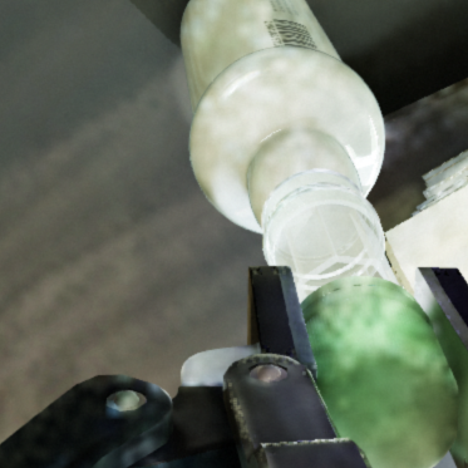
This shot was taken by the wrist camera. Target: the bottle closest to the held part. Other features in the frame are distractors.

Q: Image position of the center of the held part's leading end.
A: [357, 339]
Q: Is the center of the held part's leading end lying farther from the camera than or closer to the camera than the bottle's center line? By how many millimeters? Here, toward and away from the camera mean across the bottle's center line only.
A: farther, 0.1 mm
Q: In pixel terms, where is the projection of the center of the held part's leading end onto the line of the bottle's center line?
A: [358, 338]
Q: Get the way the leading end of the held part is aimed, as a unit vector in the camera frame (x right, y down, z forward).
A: [-0.02, -0.30, 0.95]
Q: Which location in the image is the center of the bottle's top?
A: [345, 302]
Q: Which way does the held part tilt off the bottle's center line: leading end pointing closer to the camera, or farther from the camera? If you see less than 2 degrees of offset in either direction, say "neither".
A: farther
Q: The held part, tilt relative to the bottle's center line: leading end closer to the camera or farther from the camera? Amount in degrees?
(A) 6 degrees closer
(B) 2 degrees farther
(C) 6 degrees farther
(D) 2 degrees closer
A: C
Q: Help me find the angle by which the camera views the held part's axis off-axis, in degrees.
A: 33 degrees
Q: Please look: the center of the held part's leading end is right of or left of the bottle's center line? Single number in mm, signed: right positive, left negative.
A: -0.3
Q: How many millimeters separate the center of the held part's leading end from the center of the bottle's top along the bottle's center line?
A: 10.9 mm
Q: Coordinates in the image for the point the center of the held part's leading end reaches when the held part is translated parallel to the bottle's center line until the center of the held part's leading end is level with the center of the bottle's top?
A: [343, 302]
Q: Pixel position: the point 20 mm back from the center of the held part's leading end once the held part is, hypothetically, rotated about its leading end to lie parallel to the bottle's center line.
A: [386, 419]
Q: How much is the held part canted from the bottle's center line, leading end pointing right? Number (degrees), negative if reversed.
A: +2
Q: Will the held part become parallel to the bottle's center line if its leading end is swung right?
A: no
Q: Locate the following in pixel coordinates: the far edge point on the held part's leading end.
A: [378, 397]
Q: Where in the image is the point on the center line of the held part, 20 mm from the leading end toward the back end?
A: [378, 410]
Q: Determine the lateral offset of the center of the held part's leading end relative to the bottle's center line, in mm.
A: 0.4 mm
